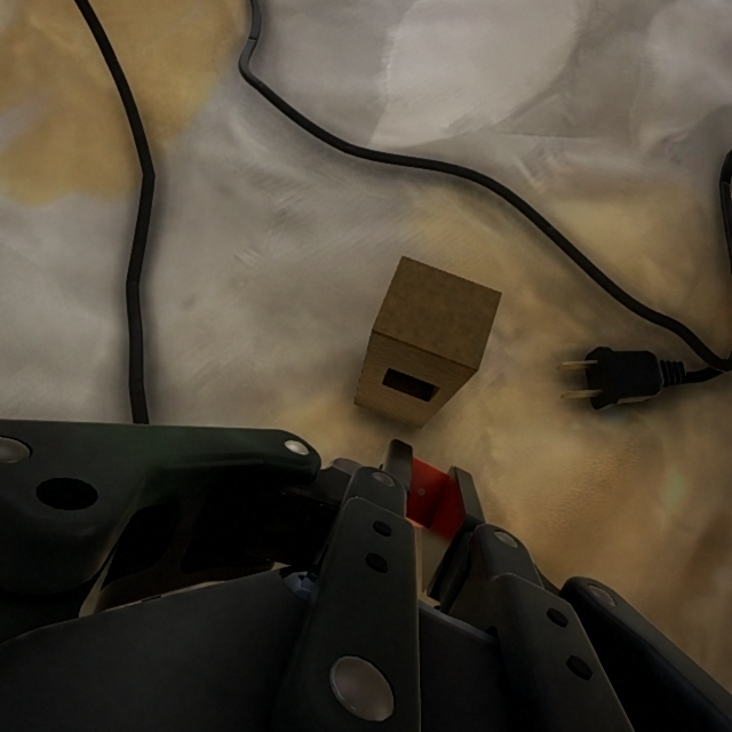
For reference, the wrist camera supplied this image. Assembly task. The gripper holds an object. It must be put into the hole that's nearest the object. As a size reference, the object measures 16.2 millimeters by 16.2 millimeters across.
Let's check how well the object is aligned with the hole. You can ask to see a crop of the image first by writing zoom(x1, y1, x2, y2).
zoom(350, 310, 560, 520)
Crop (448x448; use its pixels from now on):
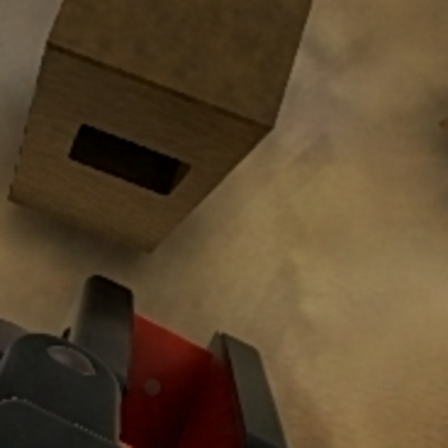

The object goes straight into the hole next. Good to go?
Not yet. Swing the object's back end 4° right, pivoting on its leading end. Roll it 11° counterclockwise, as seen from its back end. Shift the object 1.16 cm left and 0.18 cm toward the camera. Then slide it straight in.

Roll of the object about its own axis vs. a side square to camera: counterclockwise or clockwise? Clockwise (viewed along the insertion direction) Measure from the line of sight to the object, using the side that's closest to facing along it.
Clockwise

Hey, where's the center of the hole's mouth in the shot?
(126, 161)

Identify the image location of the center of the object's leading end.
(152, 332)

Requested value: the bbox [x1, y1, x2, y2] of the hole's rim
[66, 122, 194, 197]

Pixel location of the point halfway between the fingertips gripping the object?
(143, 372)

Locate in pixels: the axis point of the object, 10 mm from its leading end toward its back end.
(125, 398)

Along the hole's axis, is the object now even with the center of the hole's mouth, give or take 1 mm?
No

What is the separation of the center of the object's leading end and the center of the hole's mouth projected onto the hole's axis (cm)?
2.25 cm

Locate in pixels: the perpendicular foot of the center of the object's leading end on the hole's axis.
(76, 302)

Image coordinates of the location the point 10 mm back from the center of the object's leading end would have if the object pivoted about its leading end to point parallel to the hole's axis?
(130, 401)

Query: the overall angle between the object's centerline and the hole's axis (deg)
4°
